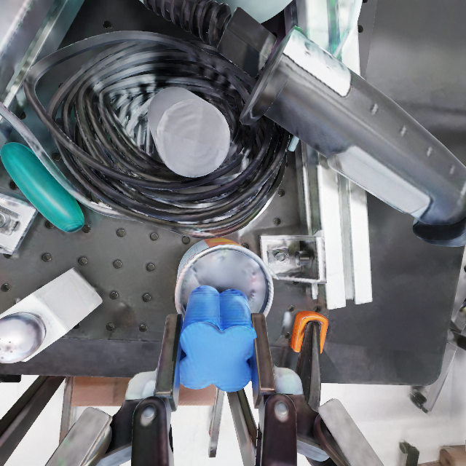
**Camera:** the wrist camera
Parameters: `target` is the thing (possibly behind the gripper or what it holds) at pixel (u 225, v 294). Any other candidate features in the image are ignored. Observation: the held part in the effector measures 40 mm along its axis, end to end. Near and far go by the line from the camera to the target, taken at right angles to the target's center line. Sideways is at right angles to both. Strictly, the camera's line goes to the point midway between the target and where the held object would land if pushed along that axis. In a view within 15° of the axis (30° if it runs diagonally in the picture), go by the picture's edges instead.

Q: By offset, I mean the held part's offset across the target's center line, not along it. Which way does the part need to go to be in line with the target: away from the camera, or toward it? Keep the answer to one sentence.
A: It needs to go toward the camera.
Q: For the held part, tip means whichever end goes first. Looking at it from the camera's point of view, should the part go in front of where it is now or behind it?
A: front
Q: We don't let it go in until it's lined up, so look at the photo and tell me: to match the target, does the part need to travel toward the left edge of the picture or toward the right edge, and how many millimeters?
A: Toward the right edge, 10 mm
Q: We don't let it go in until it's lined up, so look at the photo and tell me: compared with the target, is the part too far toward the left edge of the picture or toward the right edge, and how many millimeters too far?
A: Toward the left edge, 10 mm
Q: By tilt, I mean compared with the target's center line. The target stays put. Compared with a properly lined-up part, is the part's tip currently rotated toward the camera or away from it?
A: The tip is rotated 5° toward the camera.
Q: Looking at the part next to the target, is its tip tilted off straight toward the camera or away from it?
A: Its tip is tilted off toward the camera.
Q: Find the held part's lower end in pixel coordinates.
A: (216, 314)
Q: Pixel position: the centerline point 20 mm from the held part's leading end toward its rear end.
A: (216, 333)
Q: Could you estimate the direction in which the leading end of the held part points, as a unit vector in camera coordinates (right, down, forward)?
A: [-0.07, -0.22, 0.97]
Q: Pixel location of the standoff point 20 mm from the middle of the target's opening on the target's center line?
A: (231, 305)
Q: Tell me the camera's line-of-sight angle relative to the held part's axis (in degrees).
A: 30
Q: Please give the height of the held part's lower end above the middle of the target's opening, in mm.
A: 6
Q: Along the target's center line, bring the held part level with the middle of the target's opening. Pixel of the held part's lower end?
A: (215, 310)
